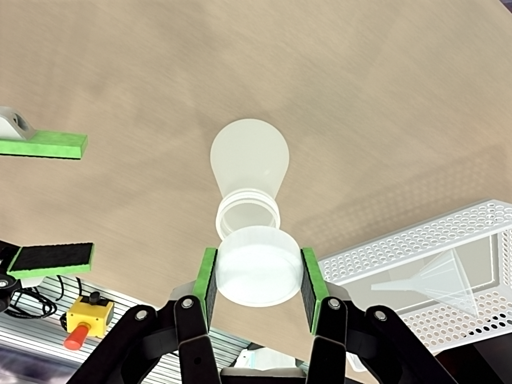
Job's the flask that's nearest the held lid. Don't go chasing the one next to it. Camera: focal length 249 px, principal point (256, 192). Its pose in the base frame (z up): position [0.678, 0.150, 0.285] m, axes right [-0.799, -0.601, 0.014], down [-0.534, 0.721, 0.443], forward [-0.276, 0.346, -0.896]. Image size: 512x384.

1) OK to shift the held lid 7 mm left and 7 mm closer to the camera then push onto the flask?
Not yet. Swing the held lid's back end 5.3 deg closer to the camera, pivoting on its leading end. Then make that move, and push it straight on.

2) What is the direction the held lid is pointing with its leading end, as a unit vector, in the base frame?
[0.05, -0.08, -1.00]

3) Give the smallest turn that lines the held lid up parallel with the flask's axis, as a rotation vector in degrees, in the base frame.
[5, 3, 0]

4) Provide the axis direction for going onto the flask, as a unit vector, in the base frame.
[0.00, 0.00, -1.00]

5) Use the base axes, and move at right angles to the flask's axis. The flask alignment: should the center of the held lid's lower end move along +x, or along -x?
+x
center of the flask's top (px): (248, 227)
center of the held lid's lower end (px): (258, 257)
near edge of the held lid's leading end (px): (258, 224)
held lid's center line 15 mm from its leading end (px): (259, 275)
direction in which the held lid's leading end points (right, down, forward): [0.00, -0.52, 0.85]
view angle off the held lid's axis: 46.2 deg
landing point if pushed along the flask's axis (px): (258, 235)
